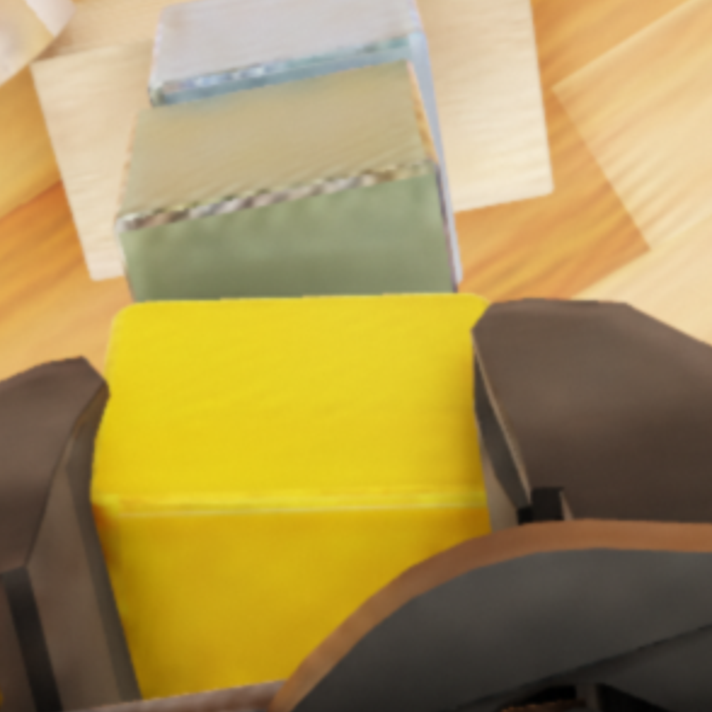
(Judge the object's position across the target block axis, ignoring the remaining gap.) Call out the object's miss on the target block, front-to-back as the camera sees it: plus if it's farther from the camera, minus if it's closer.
-1.7 mm
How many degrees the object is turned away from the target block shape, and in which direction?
10° clockwise
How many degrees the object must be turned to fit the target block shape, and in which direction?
10° counterclockwise
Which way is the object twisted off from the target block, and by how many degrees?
Clockwise, 10°
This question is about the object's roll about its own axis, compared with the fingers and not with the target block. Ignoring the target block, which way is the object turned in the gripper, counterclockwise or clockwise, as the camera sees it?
It's turned clockwise in the gripper.
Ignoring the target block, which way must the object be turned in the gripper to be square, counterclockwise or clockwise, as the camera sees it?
It must be turned counterclockwise in the gripper.
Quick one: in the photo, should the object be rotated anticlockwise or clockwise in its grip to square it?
It should be rotated anticlockwise in its grip.
